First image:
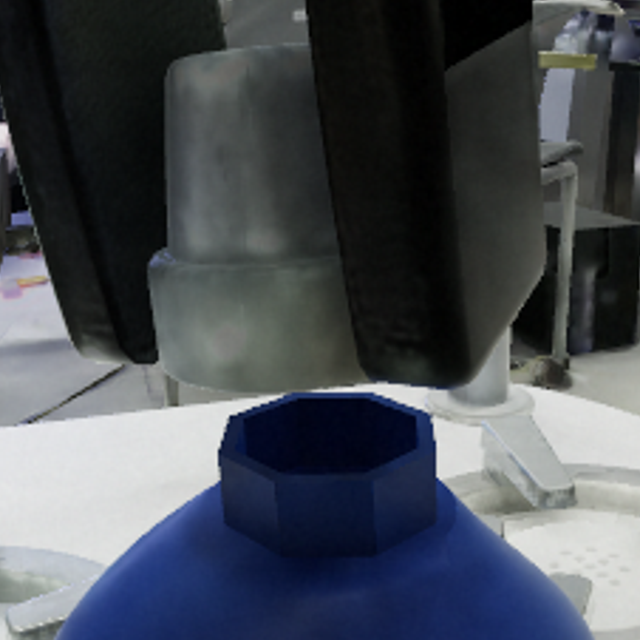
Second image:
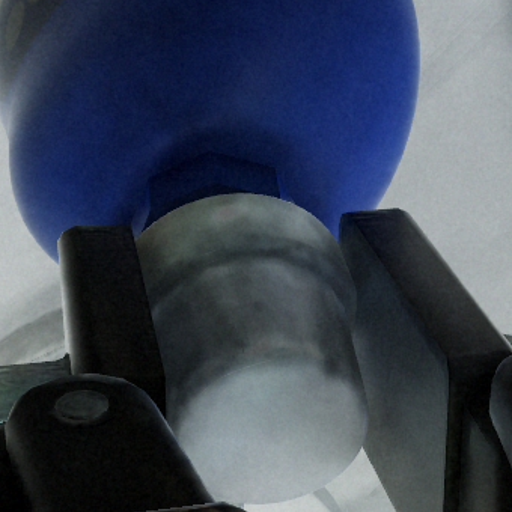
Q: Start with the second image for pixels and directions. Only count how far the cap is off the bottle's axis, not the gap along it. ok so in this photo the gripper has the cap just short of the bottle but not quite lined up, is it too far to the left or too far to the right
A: too far to the right
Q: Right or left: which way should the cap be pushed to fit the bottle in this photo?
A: It should be pushed to the left.
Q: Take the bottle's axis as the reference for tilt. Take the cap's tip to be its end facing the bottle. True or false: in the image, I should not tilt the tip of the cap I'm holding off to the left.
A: True
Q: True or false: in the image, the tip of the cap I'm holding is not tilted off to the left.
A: False
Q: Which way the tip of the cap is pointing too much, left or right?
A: It points too much to the left.
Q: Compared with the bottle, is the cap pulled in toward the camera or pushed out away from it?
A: Pulled in
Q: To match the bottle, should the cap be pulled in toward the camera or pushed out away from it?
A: Pushed out
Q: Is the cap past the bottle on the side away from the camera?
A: No
